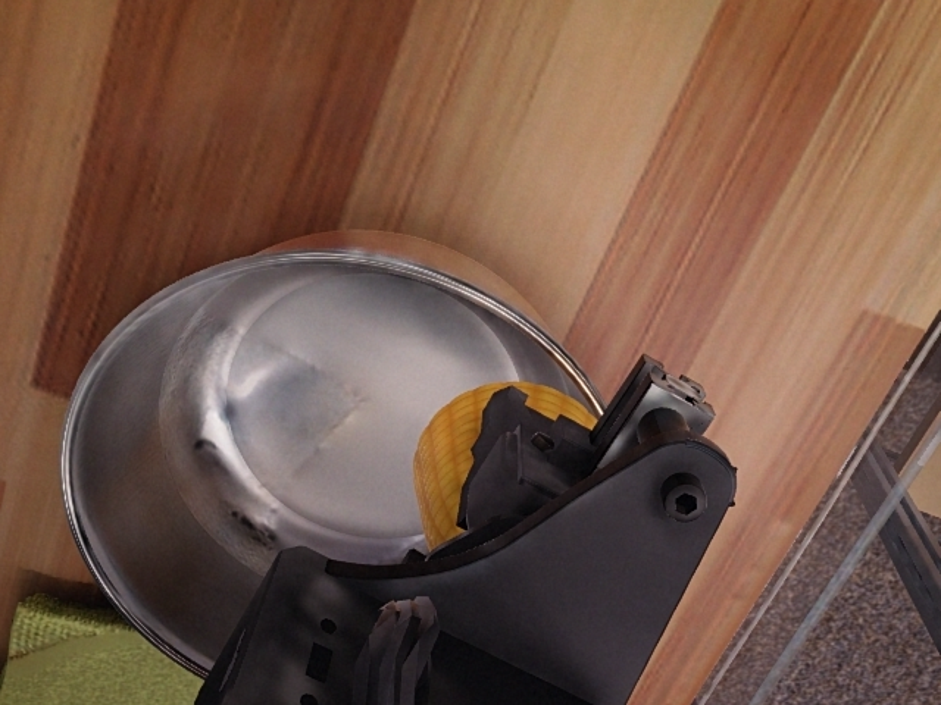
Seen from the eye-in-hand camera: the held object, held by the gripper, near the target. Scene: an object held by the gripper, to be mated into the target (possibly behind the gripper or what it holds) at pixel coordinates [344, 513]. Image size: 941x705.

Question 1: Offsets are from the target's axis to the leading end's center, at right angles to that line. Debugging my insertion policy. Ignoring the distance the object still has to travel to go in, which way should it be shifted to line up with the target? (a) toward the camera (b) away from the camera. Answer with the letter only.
b
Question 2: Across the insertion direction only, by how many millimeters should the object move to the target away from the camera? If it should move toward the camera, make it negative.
+16.9 mm
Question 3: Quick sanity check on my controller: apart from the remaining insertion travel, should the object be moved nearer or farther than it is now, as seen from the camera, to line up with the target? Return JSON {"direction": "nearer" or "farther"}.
{"direction": "farther"}
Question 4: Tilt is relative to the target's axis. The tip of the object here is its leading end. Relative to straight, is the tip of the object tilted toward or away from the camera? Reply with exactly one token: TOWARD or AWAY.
AWAY
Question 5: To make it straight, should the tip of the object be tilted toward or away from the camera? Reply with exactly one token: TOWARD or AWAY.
TOWARD
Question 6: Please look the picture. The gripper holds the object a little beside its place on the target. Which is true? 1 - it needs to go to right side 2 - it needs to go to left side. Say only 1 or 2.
2
